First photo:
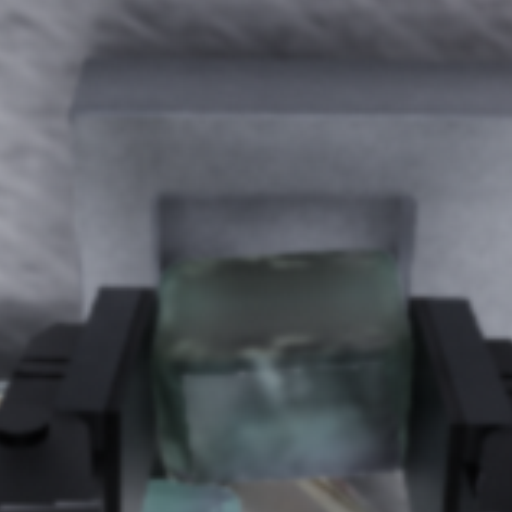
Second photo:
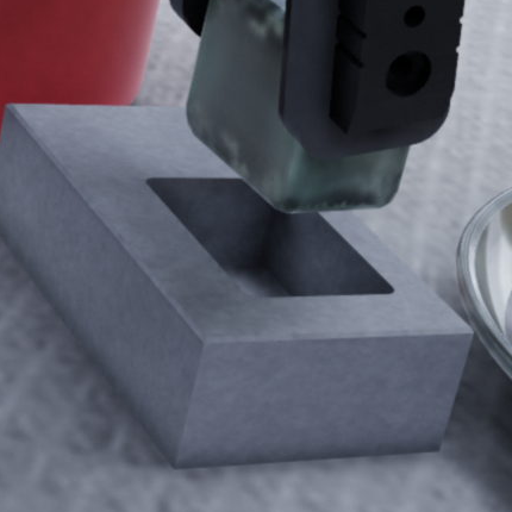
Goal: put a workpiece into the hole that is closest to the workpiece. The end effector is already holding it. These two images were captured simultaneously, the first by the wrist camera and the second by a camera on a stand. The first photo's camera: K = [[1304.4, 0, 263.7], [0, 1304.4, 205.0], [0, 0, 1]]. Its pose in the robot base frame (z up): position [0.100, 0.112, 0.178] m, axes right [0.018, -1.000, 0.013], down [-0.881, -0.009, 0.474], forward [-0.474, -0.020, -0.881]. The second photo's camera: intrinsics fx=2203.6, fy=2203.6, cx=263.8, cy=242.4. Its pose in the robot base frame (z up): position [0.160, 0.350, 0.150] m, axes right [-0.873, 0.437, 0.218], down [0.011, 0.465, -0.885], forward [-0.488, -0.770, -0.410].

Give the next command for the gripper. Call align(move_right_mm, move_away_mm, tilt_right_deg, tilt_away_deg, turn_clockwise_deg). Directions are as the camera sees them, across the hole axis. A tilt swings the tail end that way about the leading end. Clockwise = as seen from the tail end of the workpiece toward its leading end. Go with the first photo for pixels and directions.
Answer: align(0.4, 0.1, 1, 0, 5)
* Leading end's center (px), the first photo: [281, 307]
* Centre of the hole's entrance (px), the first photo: [282, 268]
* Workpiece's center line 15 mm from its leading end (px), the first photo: [283, 373]
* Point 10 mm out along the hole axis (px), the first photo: [284, 307]
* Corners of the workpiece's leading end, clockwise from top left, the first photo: [167, 255], [387, 242], [390, 357], [181, 370]
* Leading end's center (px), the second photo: [283, 170]
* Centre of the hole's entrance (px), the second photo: [267, 234]
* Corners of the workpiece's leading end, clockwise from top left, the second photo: [179, 128], [284, 125], [391, 214], [282, 220]
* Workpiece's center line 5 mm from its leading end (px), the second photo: [291, 139]
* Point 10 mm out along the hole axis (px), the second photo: [282, 171]
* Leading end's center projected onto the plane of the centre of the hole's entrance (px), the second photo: [267, 235]
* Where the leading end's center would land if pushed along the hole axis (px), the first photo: [279, 268]
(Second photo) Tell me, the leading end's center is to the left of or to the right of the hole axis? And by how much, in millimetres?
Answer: 0.1 mm right
